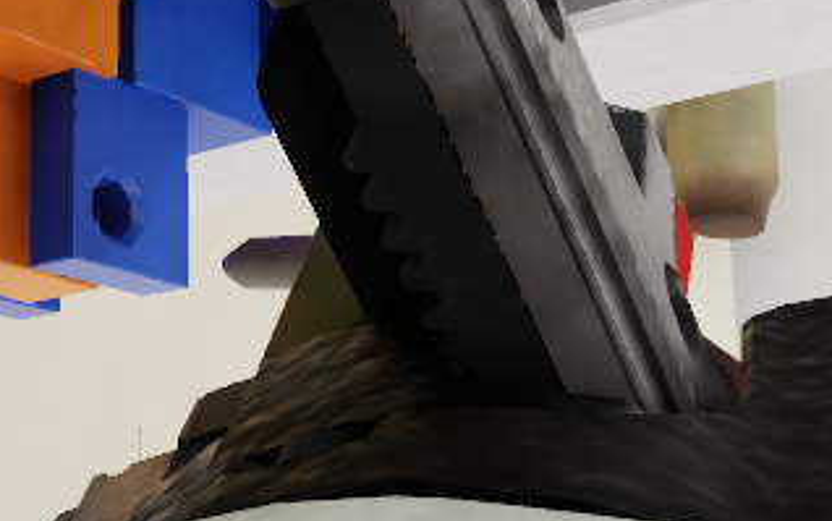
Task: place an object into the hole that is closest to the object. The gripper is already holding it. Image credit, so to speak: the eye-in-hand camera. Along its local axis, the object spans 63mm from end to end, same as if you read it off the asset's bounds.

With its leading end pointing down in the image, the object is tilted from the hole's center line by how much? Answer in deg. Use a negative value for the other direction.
-5

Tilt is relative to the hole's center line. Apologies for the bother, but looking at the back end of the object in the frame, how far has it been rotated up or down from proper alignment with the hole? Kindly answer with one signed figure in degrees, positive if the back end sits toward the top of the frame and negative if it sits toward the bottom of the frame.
-5°

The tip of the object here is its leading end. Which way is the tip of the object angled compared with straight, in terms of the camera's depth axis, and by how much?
Away from the camera, 16°

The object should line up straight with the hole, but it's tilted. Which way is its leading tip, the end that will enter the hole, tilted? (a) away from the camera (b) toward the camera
a

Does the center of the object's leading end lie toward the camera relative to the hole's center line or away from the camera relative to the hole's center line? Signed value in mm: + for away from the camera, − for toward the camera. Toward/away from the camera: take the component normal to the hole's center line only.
1

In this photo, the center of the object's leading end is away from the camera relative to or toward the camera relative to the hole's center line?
away
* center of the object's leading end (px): (228, 265)
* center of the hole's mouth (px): (118, 206)
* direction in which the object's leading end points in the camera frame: [-0.56, -0.03, 0.83]

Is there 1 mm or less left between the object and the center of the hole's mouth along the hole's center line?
no
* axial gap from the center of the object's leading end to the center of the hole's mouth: 14 mm
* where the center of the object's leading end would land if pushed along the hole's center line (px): (140, 282)
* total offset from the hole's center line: 10 mm
